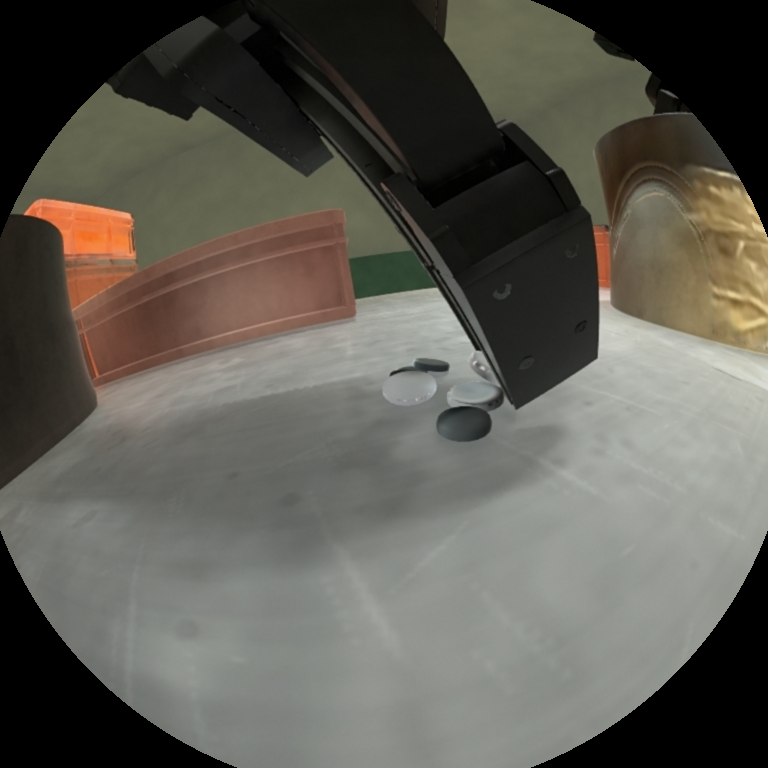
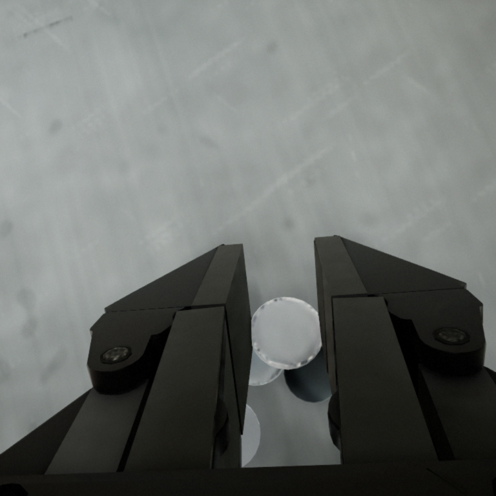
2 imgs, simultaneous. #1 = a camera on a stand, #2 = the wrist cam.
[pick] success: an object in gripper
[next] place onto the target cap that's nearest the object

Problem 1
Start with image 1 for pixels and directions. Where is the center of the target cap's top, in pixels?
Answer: (475, 391)
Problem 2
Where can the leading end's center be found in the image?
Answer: (498, 373)
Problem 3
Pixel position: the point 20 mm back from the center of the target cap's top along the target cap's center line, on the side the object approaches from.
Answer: (473, 331)
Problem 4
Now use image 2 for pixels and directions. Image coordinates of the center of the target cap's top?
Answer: (254, 351)
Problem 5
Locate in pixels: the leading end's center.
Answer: (286, 333)
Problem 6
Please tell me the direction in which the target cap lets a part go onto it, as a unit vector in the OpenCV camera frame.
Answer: [0.15, 0.16, 0.98]
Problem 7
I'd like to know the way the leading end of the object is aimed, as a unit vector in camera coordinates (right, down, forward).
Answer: [0.08, 0.54, 0.84]
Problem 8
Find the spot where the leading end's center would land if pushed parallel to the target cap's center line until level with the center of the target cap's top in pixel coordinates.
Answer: (288, 332)
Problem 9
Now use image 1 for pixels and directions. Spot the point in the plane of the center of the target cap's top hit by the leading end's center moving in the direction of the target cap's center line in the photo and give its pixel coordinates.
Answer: (498, 403)
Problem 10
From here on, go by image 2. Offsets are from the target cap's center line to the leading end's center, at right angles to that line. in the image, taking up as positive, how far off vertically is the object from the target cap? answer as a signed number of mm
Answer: +5 mm
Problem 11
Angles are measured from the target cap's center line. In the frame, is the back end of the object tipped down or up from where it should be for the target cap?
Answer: up
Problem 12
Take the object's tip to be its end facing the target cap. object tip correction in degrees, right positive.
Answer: 3
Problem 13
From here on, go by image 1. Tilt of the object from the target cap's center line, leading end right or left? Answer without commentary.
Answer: Left
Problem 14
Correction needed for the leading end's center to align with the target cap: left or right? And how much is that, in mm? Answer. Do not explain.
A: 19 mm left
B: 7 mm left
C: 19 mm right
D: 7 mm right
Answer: B
